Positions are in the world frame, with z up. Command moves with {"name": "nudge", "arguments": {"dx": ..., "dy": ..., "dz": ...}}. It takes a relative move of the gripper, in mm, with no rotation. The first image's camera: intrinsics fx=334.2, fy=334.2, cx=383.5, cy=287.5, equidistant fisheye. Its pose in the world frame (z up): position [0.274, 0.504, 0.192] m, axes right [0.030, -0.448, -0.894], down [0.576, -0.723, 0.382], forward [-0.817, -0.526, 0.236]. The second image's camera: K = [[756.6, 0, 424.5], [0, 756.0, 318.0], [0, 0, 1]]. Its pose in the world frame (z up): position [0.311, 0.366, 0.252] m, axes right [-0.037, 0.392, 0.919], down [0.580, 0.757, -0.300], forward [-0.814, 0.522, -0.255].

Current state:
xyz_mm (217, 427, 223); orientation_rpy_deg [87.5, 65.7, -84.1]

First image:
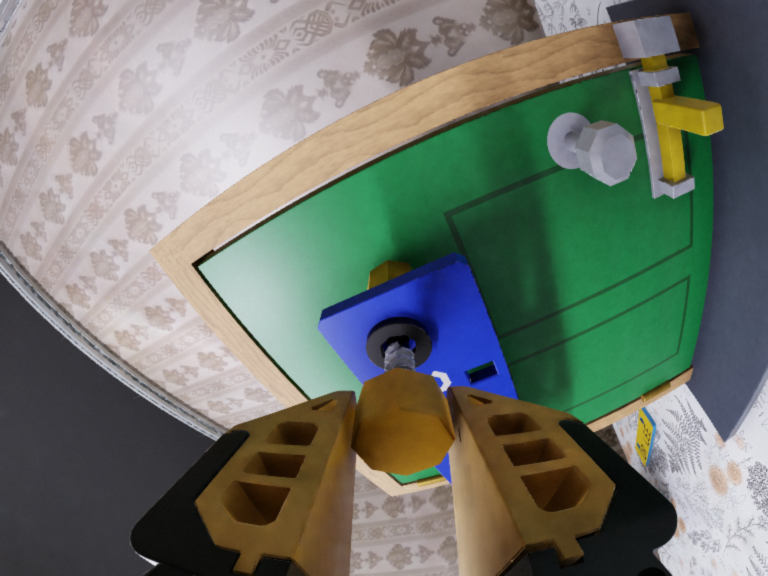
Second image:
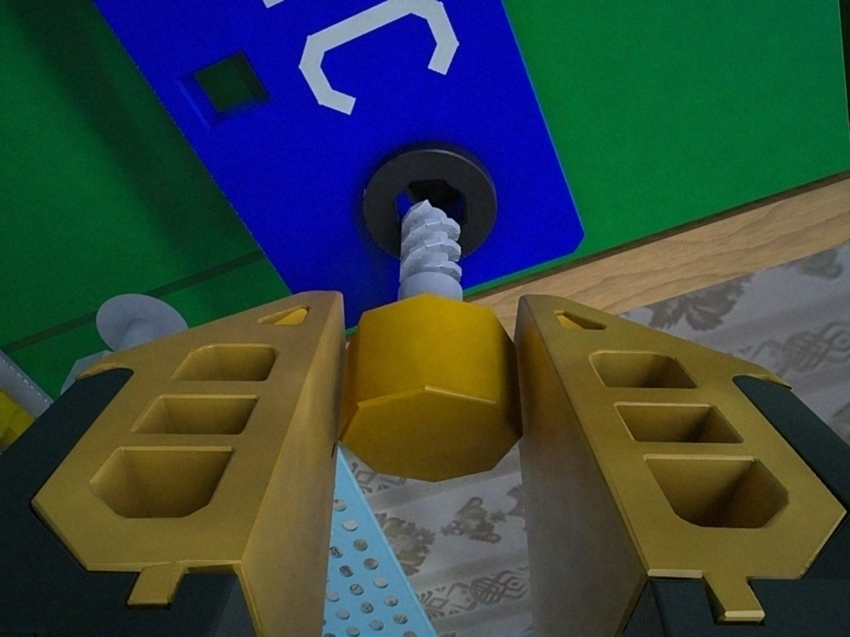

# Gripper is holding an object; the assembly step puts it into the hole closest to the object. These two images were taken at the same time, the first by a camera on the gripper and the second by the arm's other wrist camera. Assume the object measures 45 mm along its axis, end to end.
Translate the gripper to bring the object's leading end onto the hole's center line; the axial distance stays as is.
{"name": "nudge", "arguments": {"dx": 0, "dy": 0, "dz": 0}}
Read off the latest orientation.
[87.5, 65.7, -84.1]
